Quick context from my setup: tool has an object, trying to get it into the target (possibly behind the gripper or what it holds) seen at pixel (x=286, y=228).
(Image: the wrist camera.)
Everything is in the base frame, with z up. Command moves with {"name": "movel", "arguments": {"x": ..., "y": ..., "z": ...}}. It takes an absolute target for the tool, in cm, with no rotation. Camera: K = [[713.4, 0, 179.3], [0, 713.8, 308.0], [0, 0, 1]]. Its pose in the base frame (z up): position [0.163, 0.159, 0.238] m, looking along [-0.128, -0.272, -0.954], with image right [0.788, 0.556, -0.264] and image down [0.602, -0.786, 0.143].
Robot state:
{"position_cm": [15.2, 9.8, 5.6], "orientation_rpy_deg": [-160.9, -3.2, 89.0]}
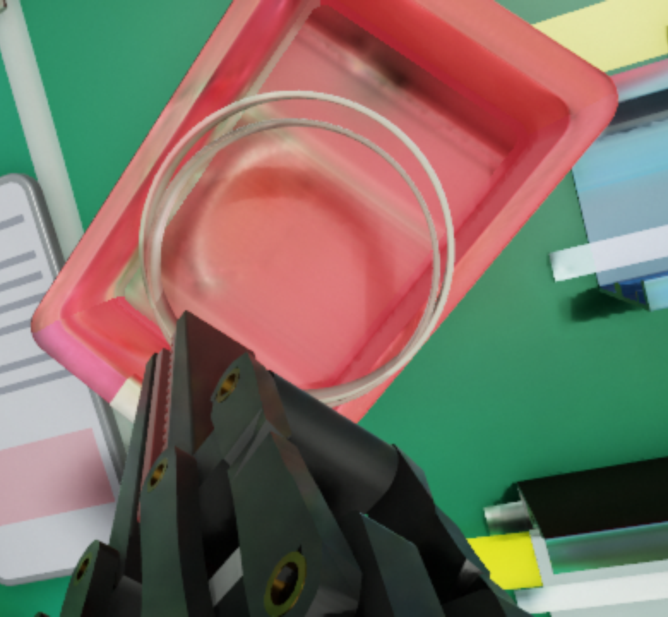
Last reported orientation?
[-160.9, -3.2, 89.0]
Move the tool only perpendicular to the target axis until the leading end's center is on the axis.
{"name": "movel", "arguments": {"x": 14.5, "y": 10.3, "z": 5.6}}
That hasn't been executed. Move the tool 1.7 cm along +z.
{"name": "movel", "arguments": {"x": 15.2, "y": 9.8, "z": 7.3}}
